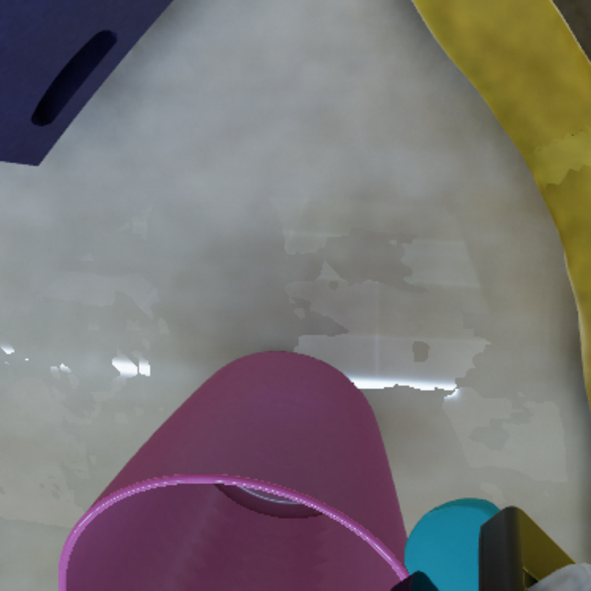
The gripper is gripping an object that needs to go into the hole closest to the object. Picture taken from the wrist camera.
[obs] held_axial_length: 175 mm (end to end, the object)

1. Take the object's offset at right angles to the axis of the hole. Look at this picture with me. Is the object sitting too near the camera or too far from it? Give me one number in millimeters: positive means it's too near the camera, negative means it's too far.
-6.3 mm

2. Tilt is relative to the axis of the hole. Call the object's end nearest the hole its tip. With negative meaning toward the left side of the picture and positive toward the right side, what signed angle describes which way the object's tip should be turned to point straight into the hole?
-7.0°

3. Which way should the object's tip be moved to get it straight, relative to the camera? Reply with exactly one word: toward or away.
toward

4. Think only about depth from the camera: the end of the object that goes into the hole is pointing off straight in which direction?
Away from the camera
